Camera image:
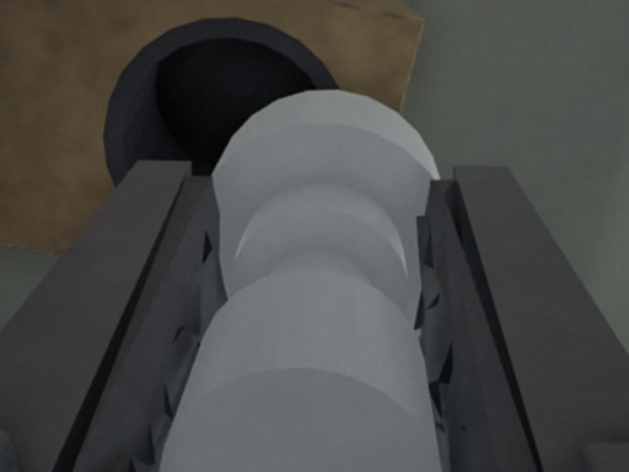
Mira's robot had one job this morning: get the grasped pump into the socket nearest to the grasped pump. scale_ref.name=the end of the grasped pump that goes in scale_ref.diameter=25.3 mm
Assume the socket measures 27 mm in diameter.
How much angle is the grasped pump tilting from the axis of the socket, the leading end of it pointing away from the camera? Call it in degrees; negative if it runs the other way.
-0.6
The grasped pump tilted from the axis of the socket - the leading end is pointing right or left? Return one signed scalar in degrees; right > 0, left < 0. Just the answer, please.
5.2
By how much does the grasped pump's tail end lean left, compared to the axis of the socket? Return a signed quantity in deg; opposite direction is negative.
5.2
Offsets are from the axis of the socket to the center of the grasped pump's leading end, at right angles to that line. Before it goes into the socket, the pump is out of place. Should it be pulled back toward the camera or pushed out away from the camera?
Pulled back
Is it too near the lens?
No
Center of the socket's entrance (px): [227, 142]
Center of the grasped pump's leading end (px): [327, 200]
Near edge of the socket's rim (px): [227, 37]
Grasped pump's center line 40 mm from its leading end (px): [303, 411]
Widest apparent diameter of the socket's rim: 209 px
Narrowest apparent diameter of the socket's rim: 202 px
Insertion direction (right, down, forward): [-0.04, -0.32, 0.95]
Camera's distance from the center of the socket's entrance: 11.3 cm
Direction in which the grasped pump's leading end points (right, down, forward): [0.05, -0.32, 0.94]
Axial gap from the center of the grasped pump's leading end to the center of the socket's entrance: 18.3 mm
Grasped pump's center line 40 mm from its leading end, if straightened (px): [358, 408]
